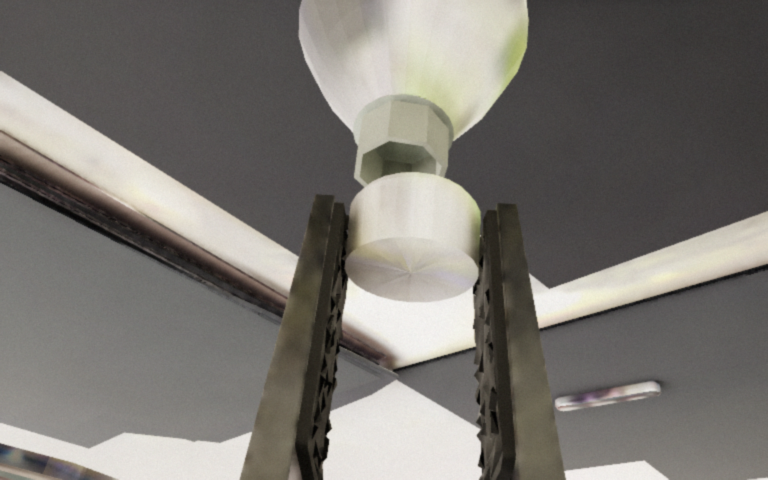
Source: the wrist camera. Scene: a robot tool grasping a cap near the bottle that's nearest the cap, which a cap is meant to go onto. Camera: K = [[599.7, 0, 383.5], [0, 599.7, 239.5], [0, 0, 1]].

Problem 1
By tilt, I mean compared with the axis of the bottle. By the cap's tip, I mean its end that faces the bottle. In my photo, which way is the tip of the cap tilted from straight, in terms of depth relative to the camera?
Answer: Toward the camera

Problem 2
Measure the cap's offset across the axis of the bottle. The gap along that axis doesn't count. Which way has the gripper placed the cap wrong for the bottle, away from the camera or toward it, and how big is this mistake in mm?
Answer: Toward the camera, 4.1 mm.

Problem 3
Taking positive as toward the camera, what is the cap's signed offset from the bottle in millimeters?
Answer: +4.1 mm
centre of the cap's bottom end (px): (415, 208)
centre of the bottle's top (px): (400, 171)
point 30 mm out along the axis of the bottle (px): (391, 273)
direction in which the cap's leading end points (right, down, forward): [0.08, -0.85, 0.53]
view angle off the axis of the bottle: 46.4 degrees
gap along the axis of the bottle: 14.9 mm
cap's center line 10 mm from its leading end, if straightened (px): (412, 244)
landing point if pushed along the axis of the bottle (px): (418, 160)
